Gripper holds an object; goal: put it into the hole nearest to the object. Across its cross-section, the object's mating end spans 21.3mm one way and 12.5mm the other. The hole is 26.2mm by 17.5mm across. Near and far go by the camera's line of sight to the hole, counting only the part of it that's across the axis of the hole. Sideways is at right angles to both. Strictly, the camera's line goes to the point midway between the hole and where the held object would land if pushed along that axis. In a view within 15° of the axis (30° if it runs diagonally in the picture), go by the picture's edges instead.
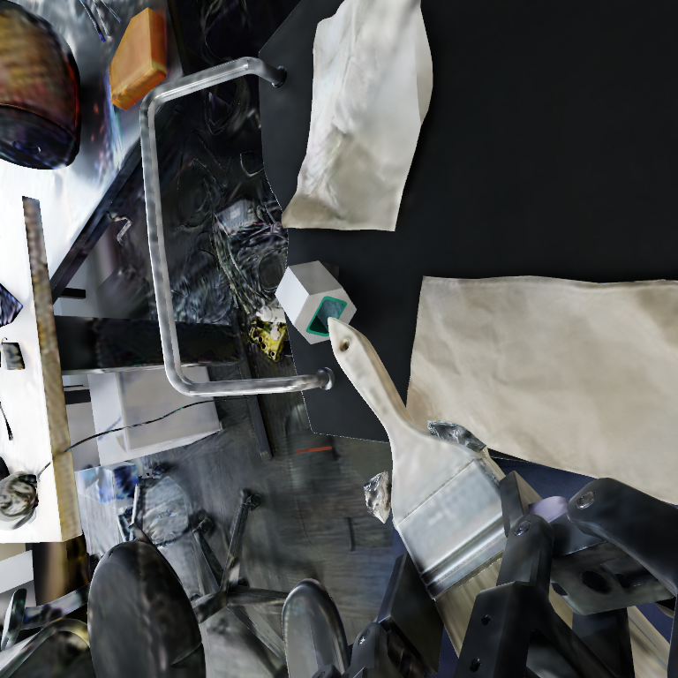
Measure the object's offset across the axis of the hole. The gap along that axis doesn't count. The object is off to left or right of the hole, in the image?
Right

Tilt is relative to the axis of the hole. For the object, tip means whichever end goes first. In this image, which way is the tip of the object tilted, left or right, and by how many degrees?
Right, 3 degrees

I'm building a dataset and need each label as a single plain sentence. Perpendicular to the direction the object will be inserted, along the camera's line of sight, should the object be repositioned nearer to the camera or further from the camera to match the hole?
It should be repositioned further from the camera.

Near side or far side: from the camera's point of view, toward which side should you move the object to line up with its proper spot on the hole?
Far side

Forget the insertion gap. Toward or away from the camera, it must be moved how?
Away from the camera

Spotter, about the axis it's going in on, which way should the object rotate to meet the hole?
Counterclockwise

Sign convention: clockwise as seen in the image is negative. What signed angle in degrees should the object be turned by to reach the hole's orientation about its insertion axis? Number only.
10

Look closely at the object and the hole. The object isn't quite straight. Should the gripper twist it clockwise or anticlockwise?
anticlockwise
